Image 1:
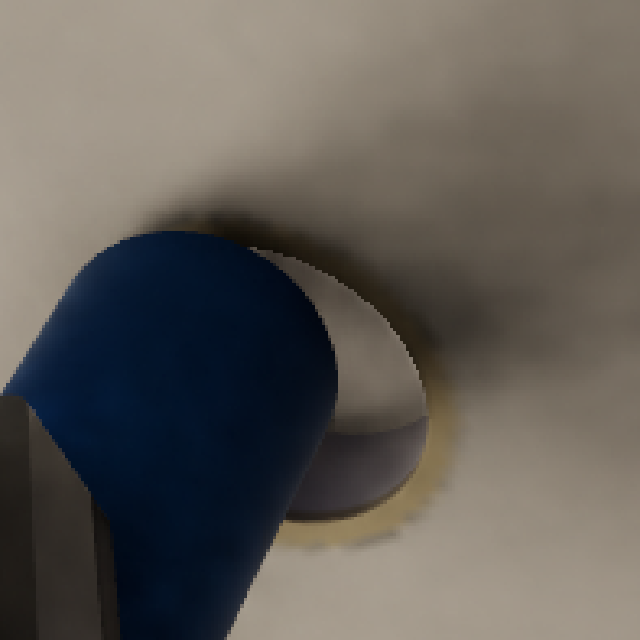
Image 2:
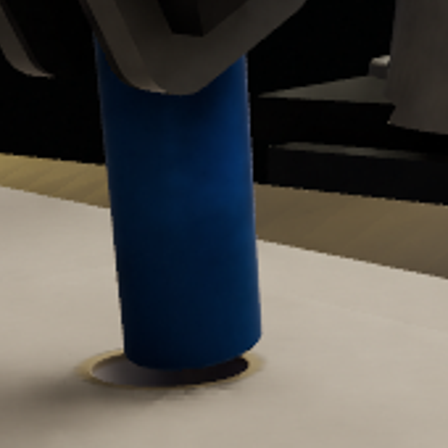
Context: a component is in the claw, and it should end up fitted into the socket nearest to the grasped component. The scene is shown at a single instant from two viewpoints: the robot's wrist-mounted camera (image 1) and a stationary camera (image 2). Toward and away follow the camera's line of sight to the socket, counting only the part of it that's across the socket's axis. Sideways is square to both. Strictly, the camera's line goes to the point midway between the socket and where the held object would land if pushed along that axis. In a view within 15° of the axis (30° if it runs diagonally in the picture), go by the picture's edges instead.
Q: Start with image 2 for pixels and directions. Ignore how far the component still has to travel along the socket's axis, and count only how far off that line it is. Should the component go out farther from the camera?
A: Yes
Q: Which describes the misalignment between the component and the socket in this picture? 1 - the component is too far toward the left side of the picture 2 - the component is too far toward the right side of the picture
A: 2
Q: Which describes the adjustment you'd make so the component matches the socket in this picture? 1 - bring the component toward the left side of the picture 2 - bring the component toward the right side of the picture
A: 1
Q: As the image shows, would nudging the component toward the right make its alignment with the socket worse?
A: Yes
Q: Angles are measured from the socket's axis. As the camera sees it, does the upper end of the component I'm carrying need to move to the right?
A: Yes
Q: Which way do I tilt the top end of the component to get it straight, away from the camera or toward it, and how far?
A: Away from the camera, 6 degrees
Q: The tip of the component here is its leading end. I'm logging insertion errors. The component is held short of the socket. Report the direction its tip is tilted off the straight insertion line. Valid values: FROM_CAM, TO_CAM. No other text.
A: FROM_CAM
